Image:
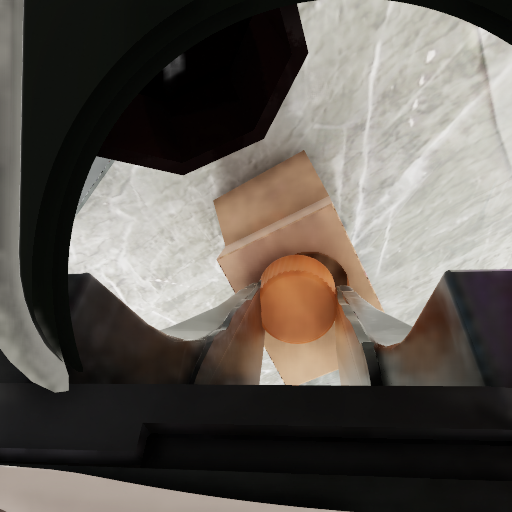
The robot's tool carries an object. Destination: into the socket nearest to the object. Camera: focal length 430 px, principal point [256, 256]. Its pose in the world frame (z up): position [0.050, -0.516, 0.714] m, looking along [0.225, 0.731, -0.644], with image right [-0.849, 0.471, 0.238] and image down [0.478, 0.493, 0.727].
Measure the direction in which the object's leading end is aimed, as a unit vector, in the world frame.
[-0.03, 0.57, -0.82]
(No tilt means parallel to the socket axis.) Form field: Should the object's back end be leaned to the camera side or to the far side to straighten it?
The back end should be leaned 4° to the camera side.
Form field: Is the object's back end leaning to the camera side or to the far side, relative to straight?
The back end leans 4° to the far side.
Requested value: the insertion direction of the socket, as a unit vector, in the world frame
[0.00, 0.63, -0.78]
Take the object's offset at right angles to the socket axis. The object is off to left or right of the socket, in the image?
Left
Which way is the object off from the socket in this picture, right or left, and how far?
Left, 4.8 mm
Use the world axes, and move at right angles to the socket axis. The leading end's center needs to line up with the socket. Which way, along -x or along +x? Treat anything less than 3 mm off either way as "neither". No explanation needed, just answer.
-x
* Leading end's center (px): [296, 290]
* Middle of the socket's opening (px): [309, 289]
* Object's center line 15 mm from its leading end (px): [296, 308]
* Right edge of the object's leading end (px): [335, 291]
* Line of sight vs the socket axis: 19°
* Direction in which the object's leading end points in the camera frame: [0.10, -0.33, 0.94]
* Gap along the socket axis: 1.6 mm
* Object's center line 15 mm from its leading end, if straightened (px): [295, 305]
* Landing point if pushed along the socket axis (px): [296, 289]
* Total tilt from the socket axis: 4°
